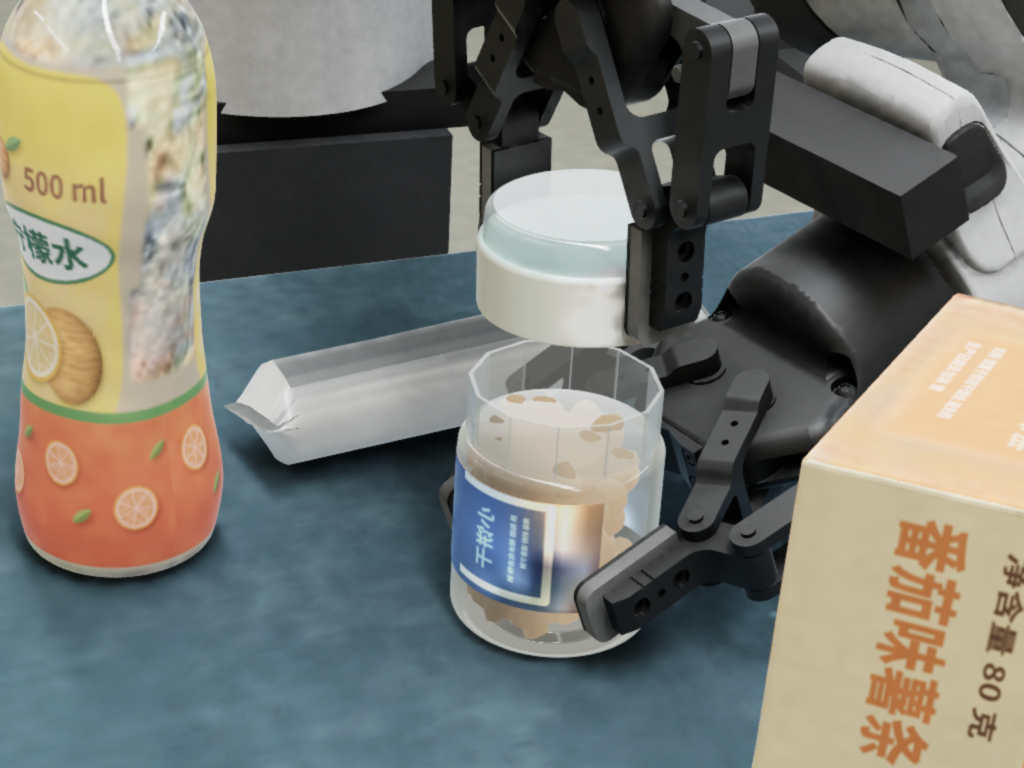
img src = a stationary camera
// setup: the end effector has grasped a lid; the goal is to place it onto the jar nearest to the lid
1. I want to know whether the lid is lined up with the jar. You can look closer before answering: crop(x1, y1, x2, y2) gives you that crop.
crop(380, 140, 800, 560)
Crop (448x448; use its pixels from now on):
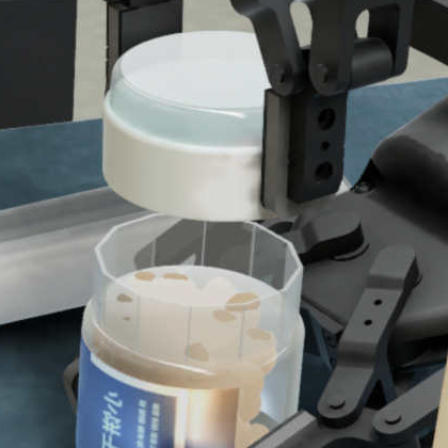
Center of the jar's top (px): (197, 256)
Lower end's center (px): (219, 171)
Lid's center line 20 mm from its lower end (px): (221, 108)
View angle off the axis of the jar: 63°
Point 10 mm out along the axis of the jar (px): (199, 226)
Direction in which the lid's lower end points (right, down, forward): [-0.02, 0.90, 0.44]
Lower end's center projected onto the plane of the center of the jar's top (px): (214, 251)
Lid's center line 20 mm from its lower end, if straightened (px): (223, 108)
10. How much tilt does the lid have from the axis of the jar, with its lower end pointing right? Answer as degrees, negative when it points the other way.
+2
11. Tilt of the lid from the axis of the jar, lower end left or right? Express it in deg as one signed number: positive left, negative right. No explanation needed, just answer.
-2
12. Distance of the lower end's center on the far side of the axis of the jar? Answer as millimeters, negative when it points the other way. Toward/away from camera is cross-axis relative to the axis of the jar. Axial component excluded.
+4.0
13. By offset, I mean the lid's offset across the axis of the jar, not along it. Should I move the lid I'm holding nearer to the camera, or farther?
I should move it nearer.
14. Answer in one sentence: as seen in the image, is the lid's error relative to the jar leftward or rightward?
Its error is rightward.
